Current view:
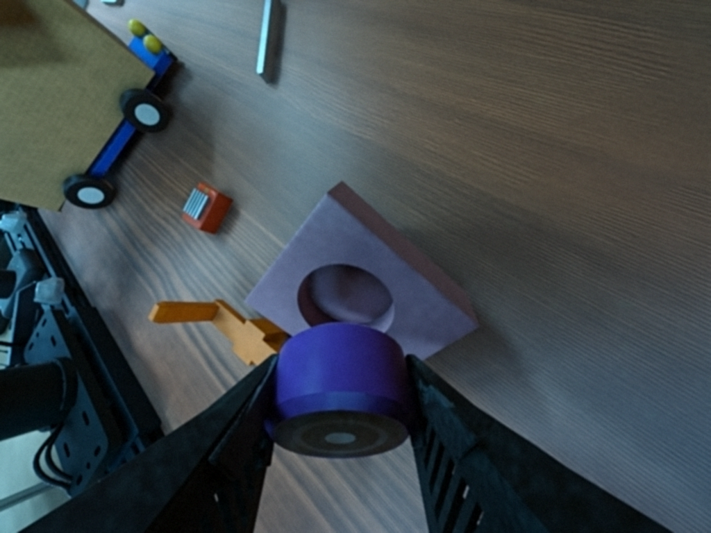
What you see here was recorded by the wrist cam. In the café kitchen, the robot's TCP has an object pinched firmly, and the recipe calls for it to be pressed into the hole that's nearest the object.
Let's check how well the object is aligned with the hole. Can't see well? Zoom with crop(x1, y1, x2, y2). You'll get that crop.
crop(200, 200, 490, 490)
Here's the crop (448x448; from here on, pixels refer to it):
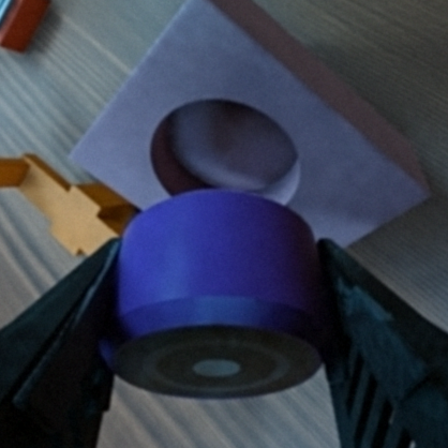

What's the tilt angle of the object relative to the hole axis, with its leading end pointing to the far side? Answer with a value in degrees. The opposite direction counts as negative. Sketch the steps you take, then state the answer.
If it were straight, the object would be seen about 50° from end-on
It's seen about 58° from end-on
Its tail end leans 58 - 50 = 8° to the far side, so its leading end points to the near side
Answer: -8

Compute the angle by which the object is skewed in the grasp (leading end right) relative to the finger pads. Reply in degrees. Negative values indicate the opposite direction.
0

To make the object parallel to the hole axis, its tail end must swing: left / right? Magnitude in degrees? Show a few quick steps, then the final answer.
Leading end at (220, 241)
20 mm back along its center line: (217, 328)
If it were straight, that would be at (199, 318)
The difference has a component of 21.2 px right
At about 4.91 px/mm, that's 21.2 / 4.91 = 4.3 mm
Its tail end leans asin(4.3 / 20) = 12° that way, so its leading end points left
Answer: Left, 12 degrees

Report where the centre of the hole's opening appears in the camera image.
(222, 166)

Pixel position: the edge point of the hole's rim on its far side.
(207, 218)

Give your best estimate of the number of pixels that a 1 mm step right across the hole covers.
3.2

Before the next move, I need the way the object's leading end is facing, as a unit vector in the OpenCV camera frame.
[-0.02, -0.62, 0.78]

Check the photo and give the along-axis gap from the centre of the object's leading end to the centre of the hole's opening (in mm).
28.8 mm

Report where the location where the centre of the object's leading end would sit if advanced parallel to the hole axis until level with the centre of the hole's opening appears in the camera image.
(239, 168)

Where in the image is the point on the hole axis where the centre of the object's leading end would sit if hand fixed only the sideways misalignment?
(199, 237)
